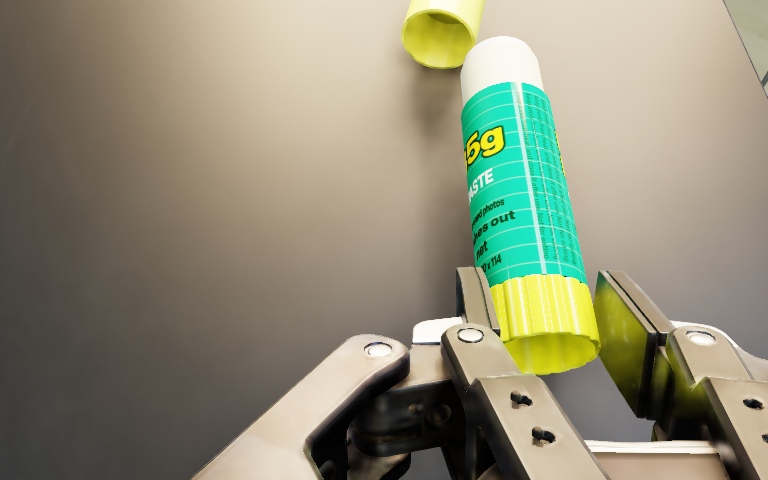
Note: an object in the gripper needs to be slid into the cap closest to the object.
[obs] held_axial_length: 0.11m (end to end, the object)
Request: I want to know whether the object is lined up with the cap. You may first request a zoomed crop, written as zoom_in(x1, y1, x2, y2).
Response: zoom_in(290, 0, 710, 420)
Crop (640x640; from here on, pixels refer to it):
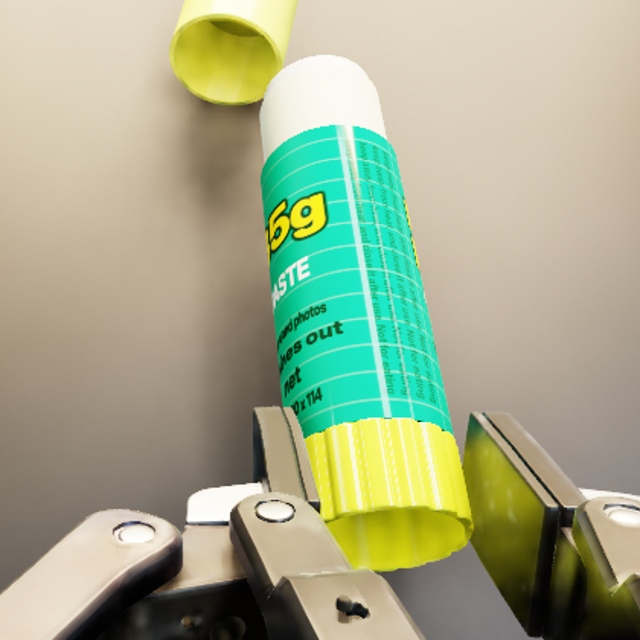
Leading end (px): [316, 96]
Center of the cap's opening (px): [224, 62]
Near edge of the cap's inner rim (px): [233, 19]
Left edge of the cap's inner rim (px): [173, 50]
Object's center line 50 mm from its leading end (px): [342, 266]
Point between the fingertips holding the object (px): [374, 461]
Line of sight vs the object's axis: 43.1 degrees
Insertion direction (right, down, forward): [0.24, -0.83, 0.50]
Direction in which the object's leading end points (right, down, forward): [-0.01, -0.84, 0.54]
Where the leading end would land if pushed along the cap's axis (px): [330, 28]
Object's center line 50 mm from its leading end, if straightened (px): [281, 264]
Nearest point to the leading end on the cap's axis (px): [206, 127]

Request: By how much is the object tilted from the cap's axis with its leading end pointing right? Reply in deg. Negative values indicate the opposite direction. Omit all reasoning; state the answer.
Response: -13.9

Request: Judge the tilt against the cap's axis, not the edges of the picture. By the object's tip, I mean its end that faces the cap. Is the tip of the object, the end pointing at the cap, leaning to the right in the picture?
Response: No

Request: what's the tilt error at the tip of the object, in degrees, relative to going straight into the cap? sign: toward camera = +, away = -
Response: -2.4°

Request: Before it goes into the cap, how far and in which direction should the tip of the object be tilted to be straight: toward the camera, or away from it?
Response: 2.4° toward the camera

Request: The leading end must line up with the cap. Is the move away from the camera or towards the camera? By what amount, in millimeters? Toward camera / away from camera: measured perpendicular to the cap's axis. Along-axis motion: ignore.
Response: Away, 18 mm

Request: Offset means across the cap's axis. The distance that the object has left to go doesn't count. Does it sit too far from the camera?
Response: No.
